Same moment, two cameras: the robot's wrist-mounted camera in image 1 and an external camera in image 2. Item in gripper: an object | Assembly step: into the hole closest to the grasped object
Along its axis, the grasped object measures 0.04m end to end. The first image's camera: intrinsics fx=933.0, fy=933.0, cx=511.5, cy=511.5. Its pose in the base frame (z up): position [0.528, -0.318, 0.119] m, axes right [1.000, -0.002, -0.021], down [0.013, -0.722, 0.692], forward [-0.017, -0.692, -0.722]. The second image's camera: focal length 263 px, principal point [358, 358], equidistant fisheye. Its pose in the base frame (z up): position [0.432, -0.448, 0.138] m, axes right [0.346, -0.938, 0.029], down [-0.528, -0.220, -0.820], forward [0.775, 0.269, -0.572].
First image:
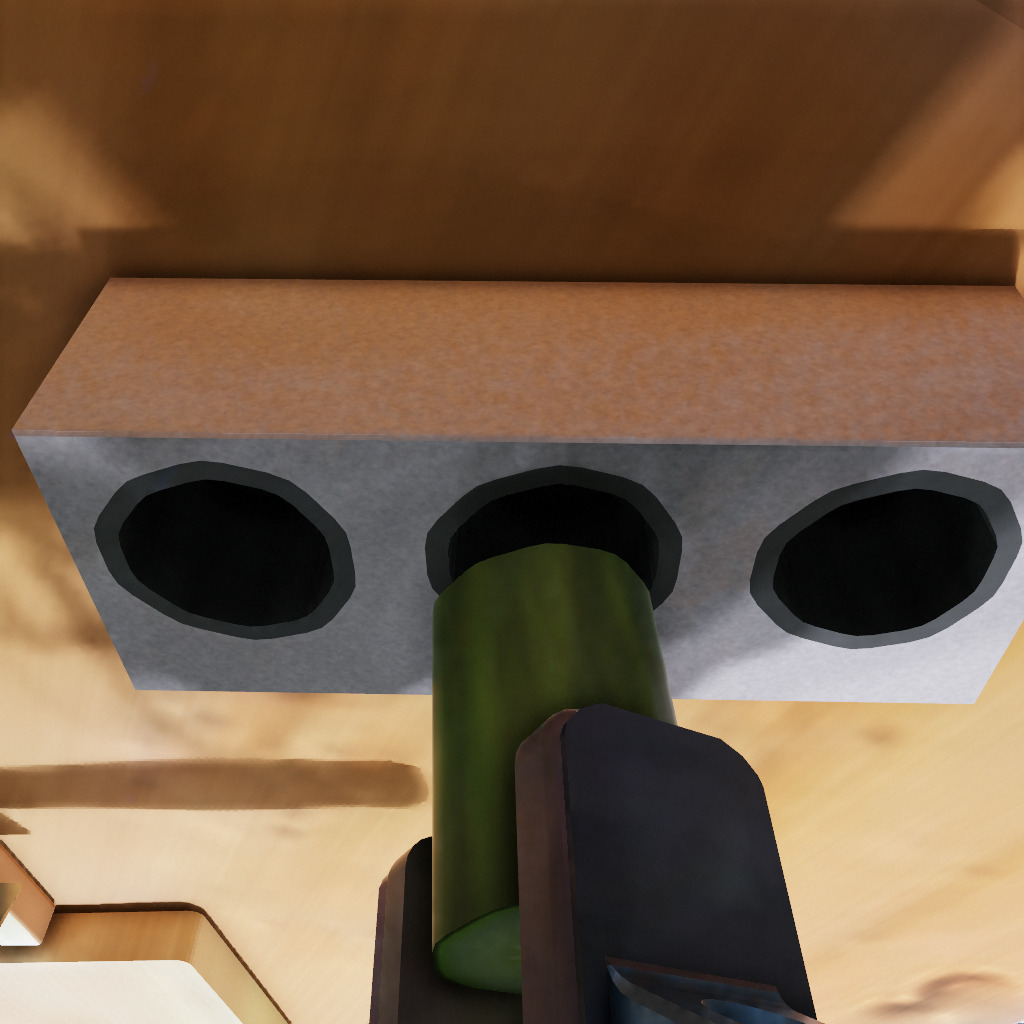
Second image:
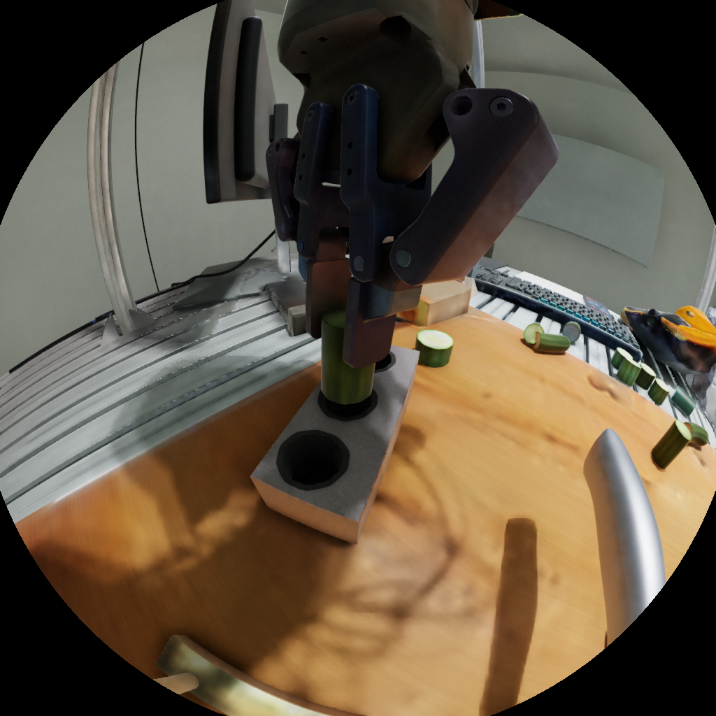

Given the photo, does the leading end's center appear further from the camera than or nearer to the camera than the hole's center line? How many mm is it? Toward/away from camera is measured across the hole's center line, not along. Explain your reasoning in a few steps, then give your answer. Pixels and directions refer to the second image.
The second image: leading end at [346, 387], hole at [347, 398]
The first image: leading end at [543, 618], hole at [555, 563]
Let g be the gap along the axis, d the offset away from the second image's camera, and s the offset to the right in the second image
s ≈ -0.6 mm
In the second image it looks 5.8 mm out along the axis: 0.72 g + 0.69 d = 5.8
In the first image it looks -1.6 mm across the axis (right is positive): 0.94 d + 0.34 s = -1.6
Solving: g = 9.5 mm, d = -1.5 mm
So: Nearer, 1.5 mm

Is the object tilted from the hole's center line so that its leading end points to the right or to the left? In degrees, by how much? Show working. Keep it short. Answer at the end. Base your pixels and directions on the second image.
Leading end at [346, 387]
10 mm back along its center line: [347, 371]
If it were straight, that would be at [346, 372]
The difference has a component of 1.0 px to the right
At about 1.97 px/mm, that's 1.0 / 1.97 = 0.5 mm
Its tail end leans asin(0.5 / 10) = 3° that way, so its leading end points to the left
So: Left, 3°
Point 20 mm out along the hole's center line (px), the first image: [557, 689]
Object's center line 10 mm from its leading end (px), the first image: [550, 686]
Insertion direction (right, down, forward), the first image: [0.02, -0.69, 0.72]
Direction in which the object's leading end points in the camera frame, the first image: [-0.06, -0.71, 0.71]
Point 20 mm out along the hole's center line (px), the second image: [347, 369]
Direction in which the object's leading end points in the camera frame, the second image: [-0.08, 0.86, 0.51]
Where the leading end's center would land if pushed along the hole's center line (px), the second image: [346, 400]
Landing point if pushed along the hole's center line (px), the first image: [543, 563]
